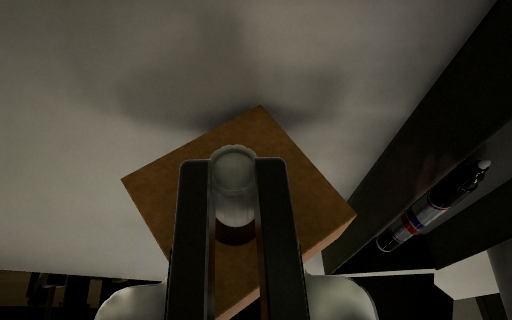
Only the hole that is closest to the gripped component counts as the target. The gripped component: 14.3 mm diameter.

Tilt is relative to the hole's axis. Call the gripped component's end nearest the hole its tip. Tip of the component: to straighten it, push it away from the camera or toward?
Toward

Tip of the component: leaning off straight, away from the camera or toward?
Away
